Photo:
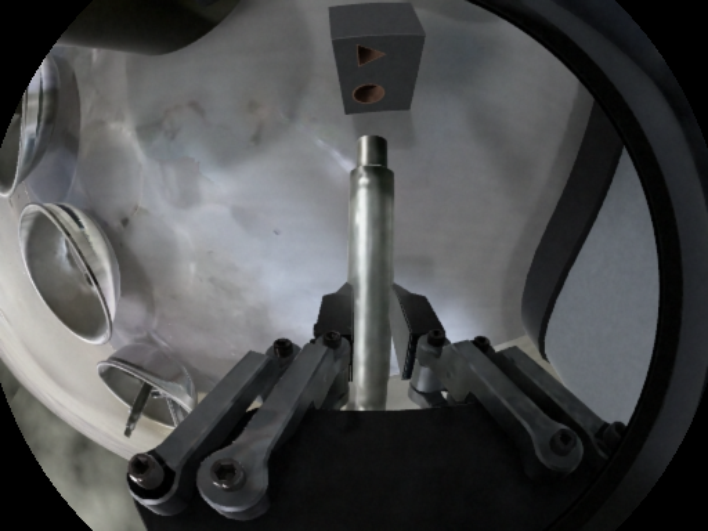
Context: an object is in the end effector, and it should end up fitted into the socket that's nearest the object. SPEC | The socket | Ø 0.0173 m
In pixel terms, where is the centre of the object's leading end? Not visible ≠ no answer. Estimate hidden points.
[372, 142]
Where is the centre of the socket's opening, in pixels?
[368, 94]
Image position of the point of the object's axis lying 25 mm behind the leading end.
[371, 184]
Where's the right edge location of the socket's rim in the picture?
[383, 92]
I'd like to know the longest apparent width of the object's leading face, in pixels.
31
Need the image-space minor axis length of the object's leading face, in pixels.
14
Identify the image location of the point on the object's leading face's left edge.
[356, 143]
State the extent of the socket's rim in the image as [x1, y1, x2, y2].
[353, 84, 383, 102]
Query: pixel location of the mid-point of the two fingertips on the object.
[368, 284]
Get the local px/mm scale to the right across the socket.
1.7
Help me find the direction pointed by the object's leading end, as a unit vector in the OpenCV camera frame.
[0.02, -1.00, 0.03]
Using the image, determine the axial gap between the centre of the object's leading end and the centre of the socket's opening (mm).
35.4
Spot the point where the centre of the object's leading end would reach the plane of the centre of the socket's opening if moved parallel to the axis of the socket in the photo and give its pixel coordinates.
[364, 94]
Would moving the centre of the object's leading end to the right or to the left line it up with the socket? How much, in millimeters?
2.3 mm right
